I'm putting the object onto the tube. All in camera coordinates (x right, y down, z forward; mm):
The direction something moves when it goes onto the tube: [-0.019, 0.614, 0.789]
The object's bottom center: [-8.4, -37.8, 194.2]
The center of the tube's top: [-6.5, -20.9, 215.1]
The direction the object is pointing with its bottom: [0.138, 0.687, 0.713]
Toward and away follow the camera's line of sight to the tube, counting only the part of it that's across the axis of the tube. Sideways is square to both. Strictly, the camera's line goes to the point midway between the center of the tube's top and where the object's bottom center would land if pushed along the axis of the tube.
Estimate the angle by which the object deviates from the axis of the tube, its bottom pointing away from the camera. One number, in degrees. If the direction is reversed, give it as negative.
-6
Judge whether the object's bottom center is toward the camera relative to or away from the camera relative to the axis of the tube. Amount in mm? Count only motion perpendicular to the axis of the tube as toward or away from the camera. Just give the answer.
away, 0.6 mm
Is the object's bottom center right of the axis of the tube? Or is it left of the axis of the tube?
left
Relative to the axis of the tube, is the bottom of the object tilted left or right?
right
